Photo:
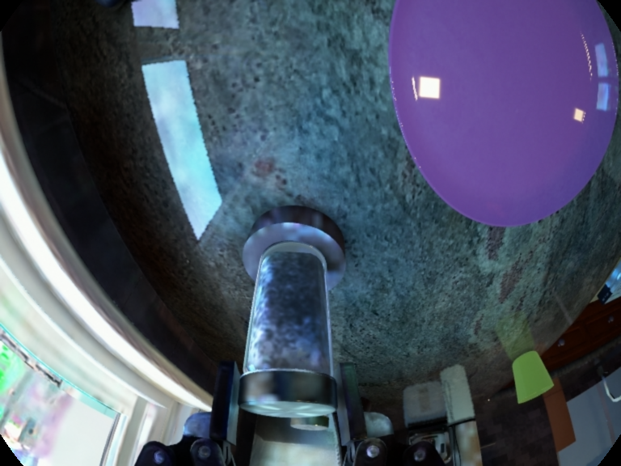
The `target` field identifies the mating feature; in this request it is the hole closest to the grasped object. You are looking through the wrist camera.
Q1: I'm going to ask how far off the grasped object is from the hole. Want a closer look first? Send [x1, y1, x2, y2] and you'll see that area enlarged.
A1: [140, 160, 410, 430]
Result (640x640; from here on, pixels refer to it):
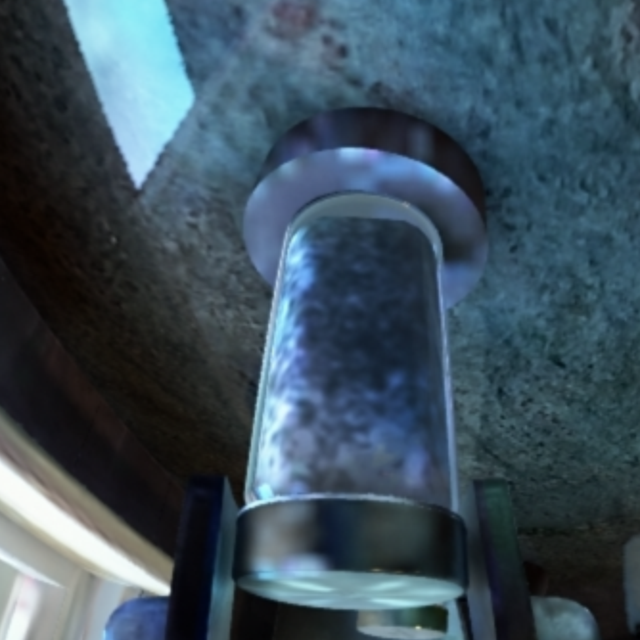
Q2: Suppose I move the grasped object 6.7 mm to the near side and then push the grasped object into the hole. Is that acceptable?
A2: No. That move goes the wrong way. Tilt the grasped object's tail end 5° left, pivoting on its leading end. Shift the grasped object 6.7 mm to the far side. Then slide it straight in.
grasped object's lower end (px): [362, 244]
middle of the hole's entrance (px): [363, 251]
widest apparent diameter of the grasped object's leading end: 152 px
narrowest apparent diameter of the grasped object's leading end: 104 px
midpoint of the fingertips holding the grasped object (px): [348, 488]
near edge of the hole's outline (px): [373, 191]
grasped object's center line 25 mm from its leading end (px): [359, 318]
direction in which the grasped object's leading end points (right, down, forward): [-0.01, -0.64, 0.77]
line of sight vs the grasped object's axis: 47°
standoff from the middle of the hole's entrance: 4.1 mm
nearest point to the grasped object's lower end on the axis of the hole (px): [361, 261]
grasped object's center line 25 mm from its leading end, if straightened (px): [350, 315]
